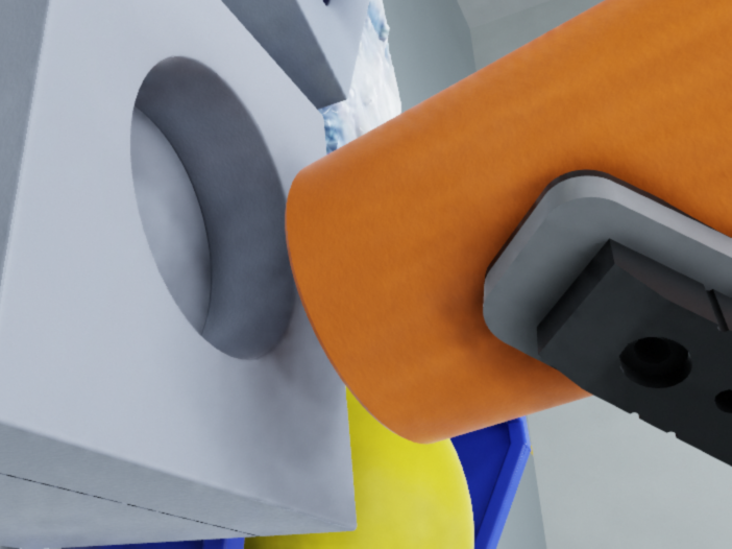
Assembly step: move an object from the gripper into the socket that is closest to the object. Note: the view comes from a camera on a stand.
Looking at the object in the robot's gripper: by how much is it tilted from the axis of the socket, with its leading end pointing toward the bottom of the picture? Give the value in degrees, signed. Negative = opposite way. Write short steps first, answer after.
Leading end at (373, 295)
50 mm back along its center line: (687, 160)
If it were straight, that would be at (717, 223)
The difference has a component of 69.6 px toward the top of the picture
At about 7.56 px/mm, that's 69.6 / 7.56 = 9.2 mm
Its back end leans asin(9.2 / 50) = 11° that way, so its leading end points toward the bottom of the picture
So: 11
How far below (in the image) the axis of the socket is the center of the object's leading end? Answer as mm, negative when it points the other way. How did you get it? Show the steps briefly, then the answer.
Leading end at (373, 295), socket at (225, 201)
Gap along the axis ≈ 17.6 mm
Pushed straight in, it lands at (280, 314)
Its miss has a component of 122.6 px toward the bottom of the picture
Scale that way ≈ 5.81 px/mm
Offset = 122.6 / 5.81 = 21.1 mm
So: 21.1
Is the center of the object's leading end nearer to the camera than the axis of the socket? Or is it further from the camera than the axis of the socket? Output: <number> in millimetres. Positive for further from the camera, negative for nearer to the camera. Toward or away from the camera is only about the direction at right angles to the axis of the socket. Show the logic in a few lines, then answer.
Leading end at (373, 295), socket at (225, 201)
Gap along the axis ≈ 17.6 mm
Pushed straight in, it lands at (280, 314)
Its miss has a component of 25.3 px further from the camera
Scale that way ≈ 2.55 px/mm
Offset = 25.3 / 2.55 = 9.9 mm
So: 9.9
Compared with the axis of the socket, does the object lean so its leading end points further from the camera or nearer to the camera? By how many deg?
Further, 5 deg
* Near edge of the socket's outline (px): (139, 210)
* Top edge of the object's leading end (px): (313, 165)
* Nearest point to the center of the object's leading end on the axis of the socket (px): (319, 174)
